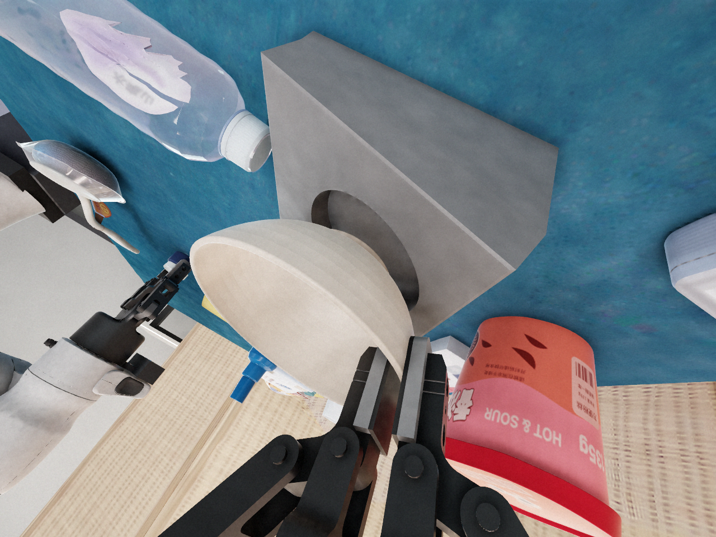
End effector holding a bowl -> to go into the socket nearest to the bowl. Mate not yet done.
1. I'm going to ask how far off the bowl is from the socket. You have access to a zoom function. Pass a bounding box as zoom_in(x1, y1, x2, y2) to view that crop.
zoom_in(240, 110, 520, 390)
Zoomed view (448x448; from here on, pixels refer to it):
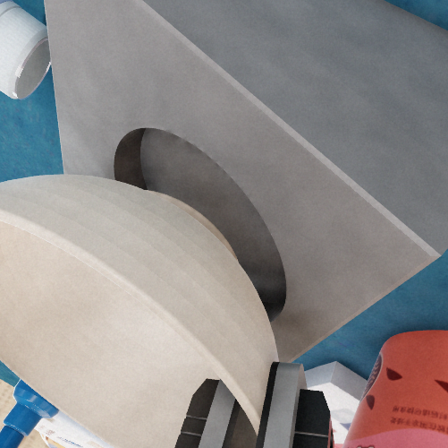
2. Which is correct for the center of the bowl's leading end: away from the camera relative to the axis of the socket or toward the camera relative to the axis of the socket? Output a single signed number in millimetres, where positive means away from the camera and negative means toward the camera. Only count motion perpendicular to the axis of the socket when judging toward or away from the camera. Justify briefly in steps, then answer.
Leading end at (170, 252), socket at (189, 233)
Gap along the axis ≈ 10.5 mm
Pushed straight in, it lands at (190, 236)
Its miss has a component of 1.1 px away from the camera
Scale that way ≈ 1.21 px/mm
Offset = 1.1 / 1.21 = 0.9 mm
Final answer: 0.9
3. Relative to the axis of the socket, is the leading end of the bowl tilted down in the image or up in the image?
up
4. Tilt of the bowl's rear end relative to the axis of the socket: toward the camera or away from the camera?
toward
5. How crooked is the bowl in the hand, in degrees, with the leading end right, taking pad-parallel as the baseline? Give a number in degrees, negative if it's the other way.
13
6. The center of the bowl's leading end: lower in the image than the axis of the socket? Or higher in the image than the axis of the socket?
lower
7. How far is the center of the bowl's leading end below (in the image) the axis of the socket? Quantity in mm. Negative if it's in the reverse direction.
1.0
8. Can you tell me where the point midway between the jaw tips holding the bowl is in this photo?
(265, 406)
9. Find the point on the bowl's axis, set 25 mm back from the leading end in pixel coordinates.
(130, 302)
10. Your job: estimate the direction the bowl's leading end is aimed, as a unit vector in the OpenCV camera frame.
[0.50, -0.65, 0.58]
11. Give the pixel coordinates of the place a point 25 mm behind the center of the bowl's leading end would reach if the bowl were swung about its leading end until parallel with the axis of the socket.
(116, 295)
